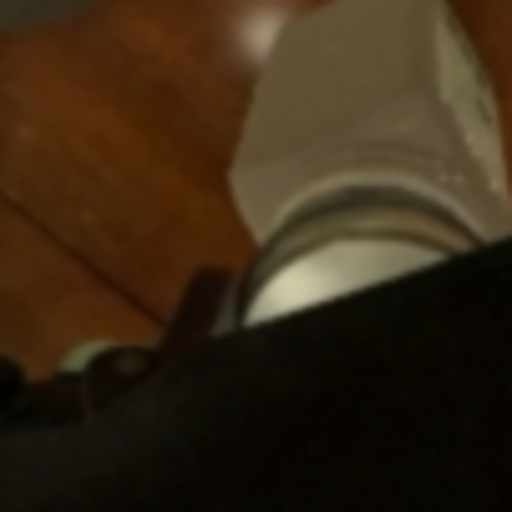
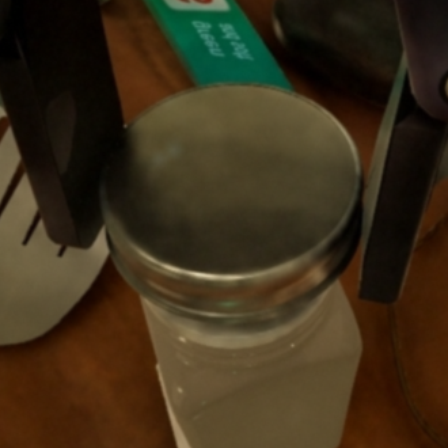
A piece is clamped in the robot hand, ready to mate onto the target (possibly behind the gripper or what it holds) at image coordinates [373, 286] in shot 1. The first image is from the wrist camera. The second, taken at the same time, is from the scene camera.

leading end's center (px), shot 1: (376, 323)
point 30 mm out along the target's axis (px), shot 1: (370, 396)
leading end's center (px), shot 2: (235, 212)
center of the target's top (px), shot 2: (235, 240)
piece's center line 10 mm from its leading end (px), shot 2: (231, 174)
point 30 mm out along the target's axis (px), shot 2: (223, 136)
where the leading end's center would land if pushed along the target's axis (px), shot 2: (238, 242)
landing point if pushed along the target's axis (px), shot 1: (377, 288)
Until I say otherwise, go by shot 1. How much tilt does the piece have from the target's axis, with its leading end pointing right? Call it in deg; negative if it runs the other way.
+0.7
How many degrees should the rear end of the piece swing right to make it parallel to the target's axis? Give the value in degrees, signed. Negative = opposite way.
+0.7
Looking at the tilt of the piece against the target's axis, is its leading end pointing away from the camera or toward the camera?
away
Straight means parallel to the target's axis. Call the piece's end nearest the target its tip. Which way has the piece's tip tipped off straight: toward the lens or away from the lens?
Away from the lens, by 3.6°.
